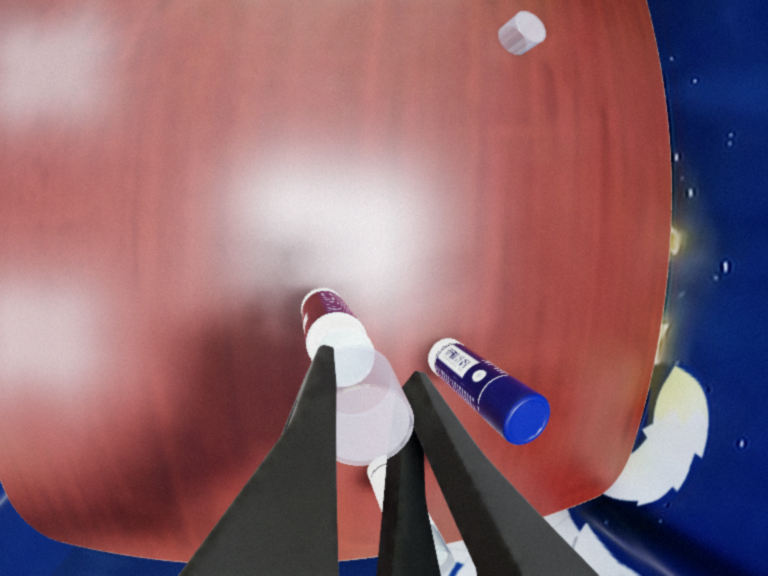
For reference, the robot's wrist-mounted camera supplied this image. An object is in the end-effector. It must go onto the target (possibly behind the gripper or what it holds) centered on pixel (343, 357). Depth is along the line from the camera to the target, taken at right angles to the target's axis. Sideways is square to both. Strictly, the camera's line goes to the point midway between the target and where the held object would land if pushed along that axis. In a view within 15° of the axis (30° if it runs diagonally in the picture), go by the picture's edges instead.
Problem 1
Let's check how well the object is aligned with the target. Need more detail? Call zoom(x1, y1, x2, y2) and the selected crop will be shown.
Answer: zoom(280, 270, 450, 440)
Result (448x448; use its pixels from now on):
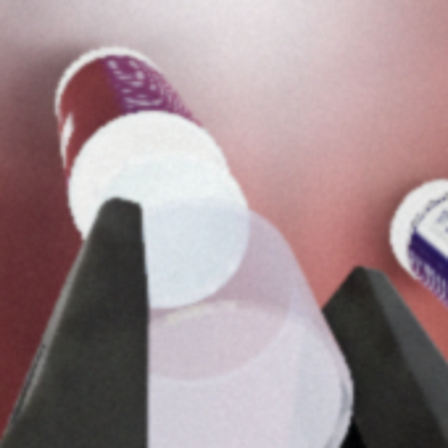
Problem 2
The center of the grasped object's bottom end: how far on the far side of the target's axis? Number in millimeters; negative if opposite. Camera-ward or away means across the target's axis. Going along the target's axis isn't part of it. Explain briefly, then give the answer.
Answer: Leading end at (193, 296), target at (168, 231)
Gap along the axis ≈ 19.0 mm
Pushed straight on, it lands at (170, 243)
Its miss has a component of 11.4 px farther from the camera
Scale that way ≈ 7.04 px/mm
Offset = 11.4 / 7.04 = 1.6 mm
Answer: 1.6
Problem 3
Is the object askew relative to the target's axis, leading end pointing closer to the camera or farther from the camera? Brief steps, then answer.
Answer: If it were straight, the object would be seen about 24° from end-on
It's seen about 29° from end-on
Its tail end leans 29 - 24 = 5° farther from the camera, so its leading end points closer to the camera
Answer: Closer
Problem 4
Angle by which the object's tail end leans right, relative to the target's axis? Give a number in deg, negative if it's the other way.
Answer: -5
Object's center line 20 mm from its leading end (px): (217, 392)
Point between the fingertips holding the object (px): (228, 267)
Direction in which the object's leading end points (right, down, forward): [-0.19, -0.25, 0.95]
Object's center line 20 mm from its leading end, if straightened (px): (227, 372)
